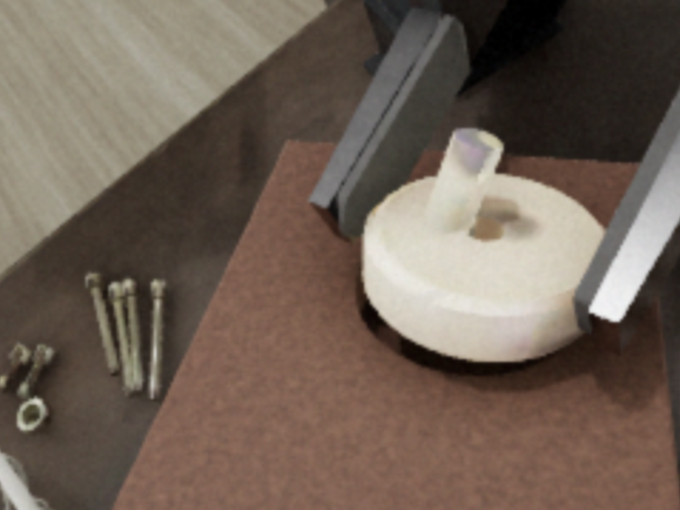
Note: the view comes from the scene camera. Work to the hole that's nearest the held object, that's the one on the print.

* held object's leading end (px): (477, 284)
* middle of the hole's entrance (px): (465, 287)
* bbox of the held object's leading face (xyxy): [363, 220, 598, 366]
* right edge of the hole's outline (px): (584, 298)
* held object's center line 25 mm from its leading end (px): (493, 164)
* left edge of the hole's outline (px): (355, 276)
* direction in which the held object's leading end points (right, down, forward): [0.07, 0.81, 0.59]
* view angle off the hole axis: 45°
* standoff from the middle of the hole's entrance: 5.2 mm
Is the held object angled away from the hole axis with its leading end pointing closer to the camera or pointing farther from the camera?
closer
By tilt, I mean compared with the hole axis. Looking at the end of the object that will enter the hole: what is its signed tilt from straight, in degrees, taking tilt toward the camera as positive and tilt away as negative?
6°
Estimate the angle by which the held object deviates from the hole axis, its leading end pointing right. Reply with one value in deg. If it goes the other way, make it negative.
-2
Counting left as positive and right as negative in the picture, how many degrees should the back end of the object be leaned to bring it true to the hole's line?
2°
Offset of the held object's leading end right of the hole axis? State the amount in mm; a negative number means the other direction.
2.0
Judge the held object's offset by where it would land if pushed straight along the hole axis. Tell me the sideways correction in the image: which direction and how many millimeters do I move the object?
Left, 2.0 mm
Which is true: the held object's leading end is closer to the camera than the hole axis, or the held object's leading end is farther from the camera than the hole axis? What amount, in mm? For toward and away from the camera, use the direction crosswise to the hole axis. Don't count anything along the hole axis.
closer, 4.2 mm
